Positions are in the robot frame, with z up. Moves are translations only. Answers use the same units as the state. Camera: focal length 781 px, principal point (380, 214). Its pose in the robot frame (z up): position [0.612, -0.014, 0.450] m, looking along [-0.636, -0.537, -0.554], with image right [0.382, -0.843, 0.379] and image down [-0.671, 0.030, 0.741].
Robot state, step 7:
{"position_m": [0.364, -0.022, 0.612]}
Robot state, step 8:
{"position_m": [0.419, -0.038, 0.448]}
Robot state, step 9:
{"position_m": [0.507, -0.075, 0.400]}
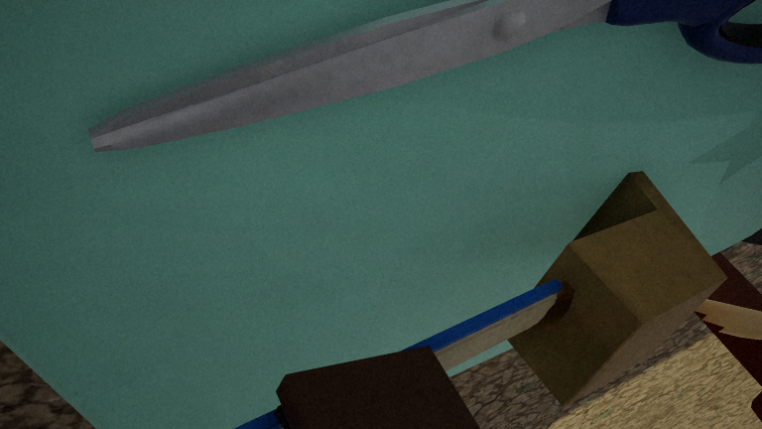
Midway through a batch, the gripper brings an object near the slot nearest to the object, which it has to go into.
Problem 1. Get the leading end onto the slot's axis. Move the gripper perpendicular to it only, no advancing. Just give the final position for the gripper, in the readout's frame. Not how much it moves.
[0.506, -0.075, 0.402]
